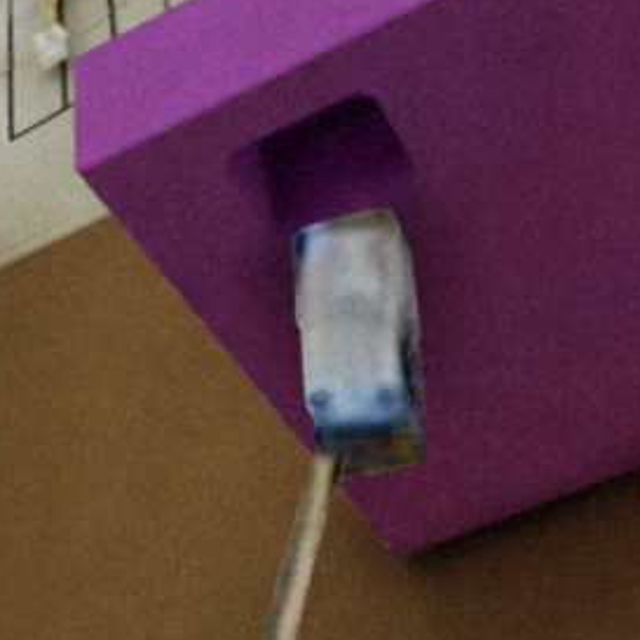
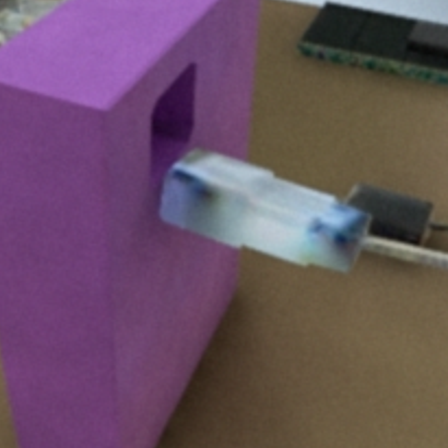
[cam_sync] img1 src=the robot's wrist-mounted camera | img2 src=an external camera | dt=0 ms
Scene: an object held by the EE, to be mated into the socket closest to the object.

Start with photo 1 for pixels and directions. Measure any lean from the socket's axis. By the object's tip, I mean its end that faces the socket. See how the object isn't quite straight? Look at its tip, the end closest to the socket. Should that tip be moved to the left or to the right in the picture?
Left
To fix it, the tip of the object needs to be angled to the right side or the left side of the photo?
It needs to be angled to the left side.
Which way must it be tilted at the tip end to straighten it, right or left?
left
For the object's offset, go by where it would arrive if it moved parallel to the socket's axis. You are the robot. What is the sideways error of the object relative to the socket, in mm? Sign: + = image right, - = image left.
+1.5 mm
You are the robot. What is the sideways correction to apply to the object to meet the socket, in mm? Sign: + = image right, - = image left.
-1.5 mm
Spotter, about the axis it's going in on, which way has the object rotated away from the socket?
Clockwise
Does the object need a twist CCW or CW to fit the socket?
It needs a 7° twist CCW.
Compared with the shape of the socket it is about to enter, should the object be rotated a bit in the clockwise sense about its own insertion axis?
No
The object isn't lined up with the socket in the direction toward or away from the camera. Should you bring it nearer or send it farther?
Nearer
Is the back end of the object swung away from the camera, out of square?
Yes
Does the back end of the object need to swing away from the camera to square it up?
No
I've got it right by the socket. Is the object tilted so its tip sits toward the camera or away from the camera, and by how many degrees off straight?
Tip toward the camera, 3°
